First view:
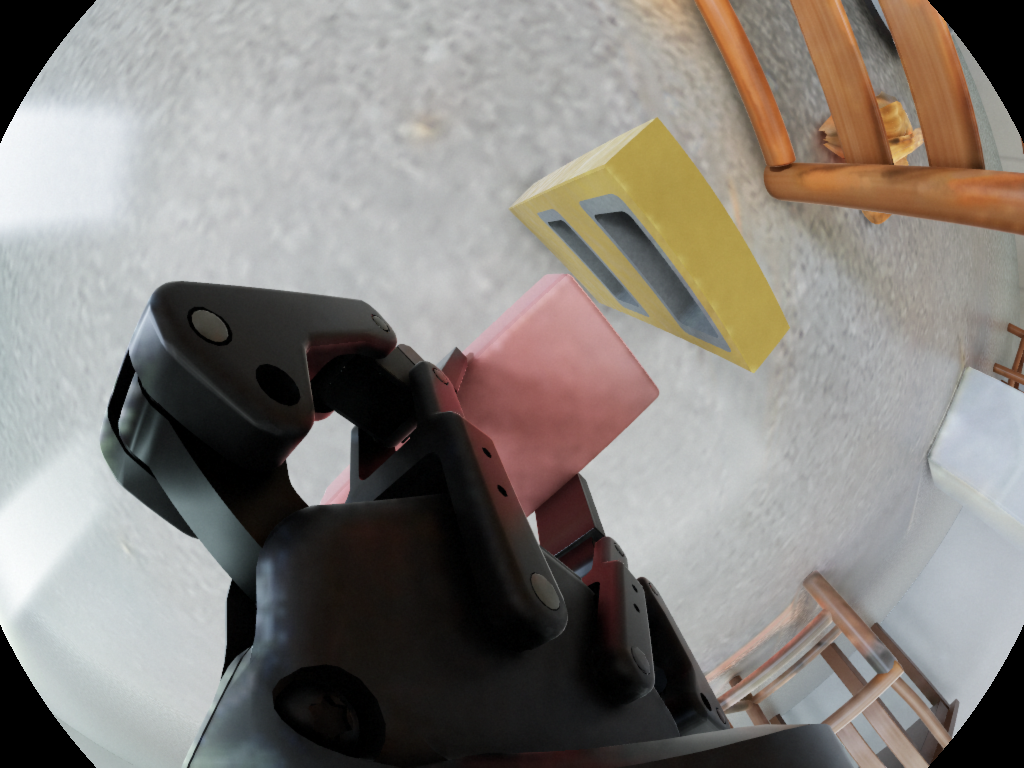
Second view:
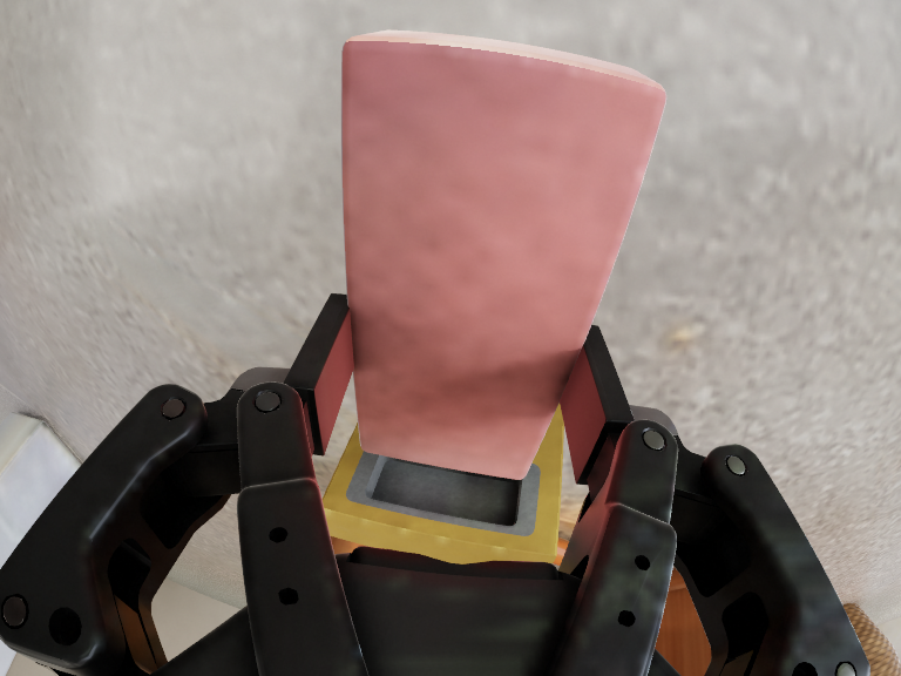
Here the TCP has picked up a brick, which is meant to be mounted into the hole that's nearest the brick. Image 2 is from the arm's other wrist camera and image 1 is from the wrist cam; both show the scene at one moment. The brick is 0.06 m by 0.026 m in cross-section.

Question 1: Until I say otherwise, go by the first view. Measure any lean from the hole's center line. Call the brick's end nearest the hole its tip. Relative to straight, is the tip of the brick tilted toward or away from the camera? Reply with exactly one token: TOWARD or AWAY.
AWAY
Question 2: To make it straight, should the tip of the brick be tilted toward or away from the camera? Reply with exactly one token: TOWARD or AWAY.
TOWARD
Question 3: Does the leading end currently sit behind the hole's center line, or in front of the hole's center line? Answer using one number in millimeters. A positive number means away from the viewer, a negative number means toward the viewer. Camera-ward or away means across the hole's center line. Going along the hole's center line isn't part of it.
-0.7
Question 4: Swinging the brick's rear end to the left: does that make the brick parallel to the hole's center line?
No
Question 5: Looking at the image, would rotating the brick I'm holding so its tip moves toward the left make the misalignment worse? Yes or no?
No
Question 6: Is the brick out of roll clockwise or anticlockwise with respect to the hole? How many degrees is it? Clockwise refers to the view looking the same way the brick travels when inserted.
3.5 degrees anticlockwise
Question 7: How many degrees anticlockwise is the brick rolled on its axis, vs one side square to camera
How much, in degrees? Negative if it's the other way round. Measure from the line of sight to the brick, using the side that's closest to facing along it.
-22.4
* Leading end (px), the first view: (607, 331)
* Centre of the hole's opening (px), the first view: (658, 275)
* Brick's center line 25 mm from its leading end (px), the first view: (559, 376)
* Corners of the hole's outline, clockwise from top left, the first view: (592, 215), (625, 210), (720, 339), (680, 323)
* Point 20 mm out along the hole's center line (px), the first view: (625, 311)
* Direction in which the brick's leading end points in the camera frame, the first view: [0.73, -0.68, -0.05]
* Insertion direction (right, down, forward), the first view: [0.69, -0.72, -0.14]
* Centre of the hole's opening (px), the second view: (445, 483)
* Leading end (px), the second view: (446, 440)
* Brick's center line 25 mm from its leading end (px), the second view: (453, 398)
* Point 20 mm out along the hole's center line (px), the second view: (446, 456)
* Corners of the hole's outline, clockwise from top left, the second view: (384, 443), (523, 468), (516, 527), (362, 496)
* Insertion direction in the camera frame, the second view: [-0.03, 0.79, 0.62]
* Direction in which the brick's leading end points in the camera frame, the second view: [-0.10, 0.73, 0.68]
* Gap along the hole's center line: 30.6 mm
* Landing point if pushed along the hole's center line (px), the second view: (445, 485)
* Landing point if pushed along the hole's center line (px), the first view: (659, 275)
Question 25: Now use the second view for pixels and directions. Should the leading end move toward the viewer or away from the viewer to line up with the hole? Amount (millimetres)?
0.7 mm away
